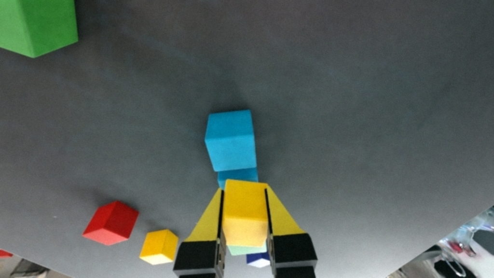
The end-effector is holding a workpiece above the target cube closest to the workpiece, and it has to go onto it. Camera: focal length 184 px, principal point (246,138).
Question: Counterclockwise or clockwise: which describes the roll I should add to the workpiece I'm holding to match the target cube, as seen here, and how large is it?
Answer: Counterclockwise, 17°.
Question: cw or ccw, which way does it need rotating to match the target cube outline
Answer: ccw
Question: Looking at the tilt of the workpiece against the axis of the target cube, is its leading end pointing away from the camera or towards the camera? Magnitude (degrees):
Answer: away, 8 degrees
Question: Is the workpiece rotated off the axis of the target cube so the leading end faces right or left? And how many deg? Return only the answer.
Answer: right, 1 degree
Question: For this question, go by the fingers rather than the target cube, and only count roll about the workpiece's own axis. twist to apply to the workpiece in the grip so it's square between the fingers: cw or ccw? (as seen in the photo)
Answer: ccw
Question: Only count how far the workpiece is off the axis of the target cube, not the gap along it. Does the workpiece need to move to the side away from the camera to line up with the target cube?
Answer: Yes
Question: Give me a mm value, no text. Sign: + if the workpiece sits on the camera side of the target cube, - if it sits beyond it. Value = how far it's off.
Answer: 4
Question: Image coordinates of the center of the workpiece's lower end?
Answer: (243,194)
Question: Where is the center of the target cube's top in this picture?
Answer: (239,190)
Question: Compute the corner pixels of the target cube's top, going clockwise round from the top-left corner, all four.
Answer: (217,180), (257,176), (259,198), (224,202)
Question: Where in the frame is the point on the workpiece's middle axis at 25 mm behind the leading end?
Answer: (244,226)
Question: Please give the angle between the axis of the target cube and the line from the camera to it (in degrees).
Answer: 56 degrees
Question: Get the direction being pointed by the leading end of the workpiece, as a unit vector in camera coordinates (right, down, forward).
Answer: [-0.05, -0.54, 0.84]
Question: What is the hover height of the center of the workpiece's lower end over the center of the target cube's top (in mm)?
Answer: 7 mm
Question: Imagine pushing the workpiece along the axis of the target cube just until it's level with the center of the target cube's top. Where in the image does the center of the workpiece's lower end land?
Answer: (243,186)
